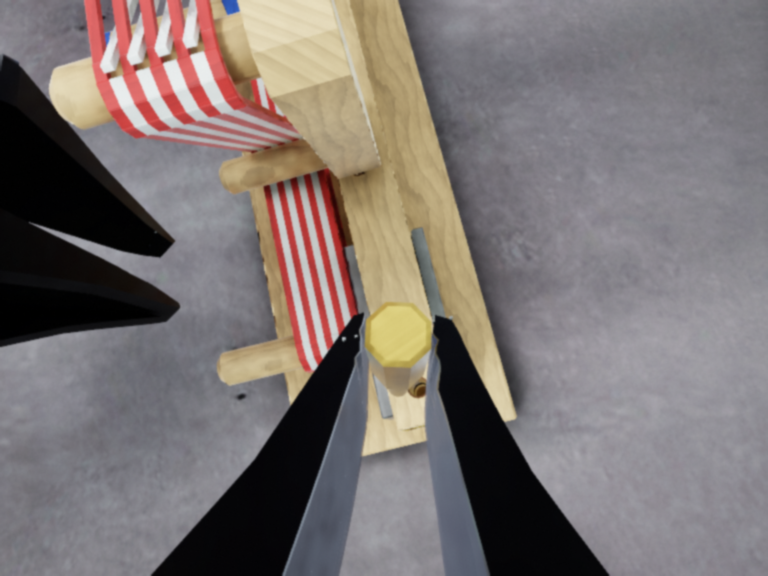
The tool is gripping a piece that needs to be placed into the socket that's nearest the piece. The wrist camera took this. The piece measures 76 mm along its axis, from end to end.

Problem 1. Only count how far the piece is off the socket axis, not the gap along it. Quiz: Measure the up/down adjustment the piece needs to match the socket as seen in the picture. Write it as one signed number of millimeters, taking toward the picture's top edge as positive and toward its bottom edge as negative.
+3 mm

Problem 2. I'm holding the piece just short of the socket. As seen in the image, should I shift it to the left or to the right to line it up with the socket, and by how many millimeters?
To the right, 3 mm

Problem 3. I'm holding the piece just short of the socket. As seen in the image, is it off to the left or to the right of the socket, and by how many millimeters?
To the left, 3 mm

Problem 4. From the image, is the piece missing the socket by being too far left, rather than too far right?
Yes

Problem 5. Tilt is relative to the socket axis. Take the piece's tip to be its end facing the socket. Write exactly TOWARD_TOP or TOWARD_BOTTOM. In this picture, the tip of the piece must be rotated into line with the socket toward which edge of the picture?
TOWARD_TOP

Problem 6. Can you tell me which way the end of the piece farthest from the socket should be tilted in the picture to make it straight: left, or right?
Left

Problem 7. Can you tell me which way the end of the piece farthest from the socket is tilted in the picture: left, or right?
Right

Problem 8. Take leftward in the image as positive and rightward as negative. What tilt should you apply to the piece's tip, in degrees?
-5.3°
